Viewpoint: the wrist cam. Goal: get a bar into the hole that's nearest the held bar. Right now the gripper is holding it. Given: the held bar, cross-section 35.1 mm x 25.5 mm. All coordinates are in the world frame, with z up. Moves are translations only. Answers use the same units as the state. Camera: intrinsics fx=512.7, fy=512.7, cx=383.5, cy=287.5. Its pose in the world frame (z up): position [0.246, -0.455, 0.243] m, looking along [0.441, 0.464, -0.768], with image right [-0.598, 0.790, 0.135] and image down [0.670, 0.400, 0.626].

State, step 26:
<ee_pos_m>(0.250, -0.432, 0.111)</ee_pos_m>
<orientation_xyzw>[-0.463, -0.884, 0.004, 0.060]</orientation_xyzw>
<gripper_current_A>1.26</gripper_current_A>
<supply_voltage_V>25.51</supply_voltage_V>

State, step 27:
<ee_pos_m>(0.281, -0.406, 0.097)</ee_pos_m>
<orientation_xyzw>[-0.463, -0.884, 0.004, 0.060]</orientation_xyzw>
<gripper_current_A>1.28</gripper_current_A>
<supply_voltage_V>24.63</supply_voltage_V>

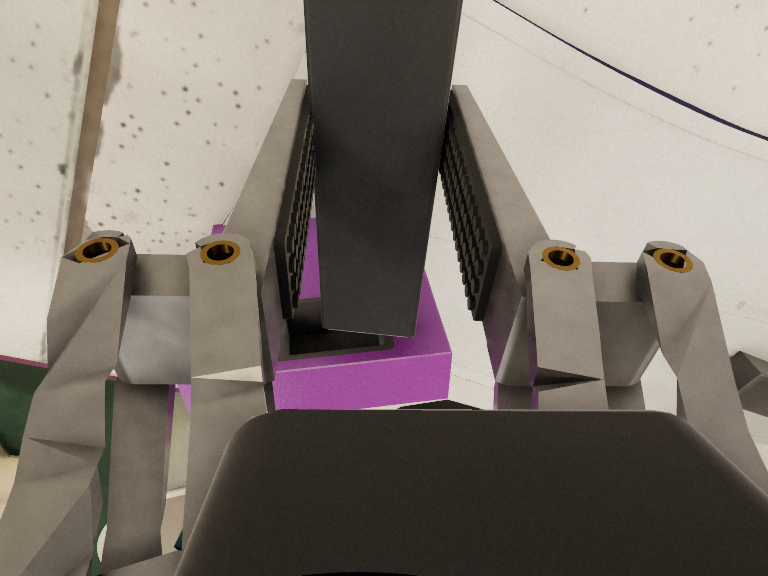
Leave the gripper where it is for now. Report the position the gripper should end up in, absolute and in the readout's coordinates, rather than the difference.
(0.281, -0.406, 0.097)
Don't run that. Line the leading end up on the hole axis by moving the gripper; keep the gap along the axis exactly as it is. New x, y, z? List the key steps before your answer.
Now at (0.281, -0.406, 0.097)
Move by (0.010, -0.013, -0.007)
x: 0.281 + 0.010 = 0.291
y: -0.406 - 0.013 = -0.419
z: 0.097 - 0.007 = 0.090
Answer: (0.291, -0.419, 0.090)
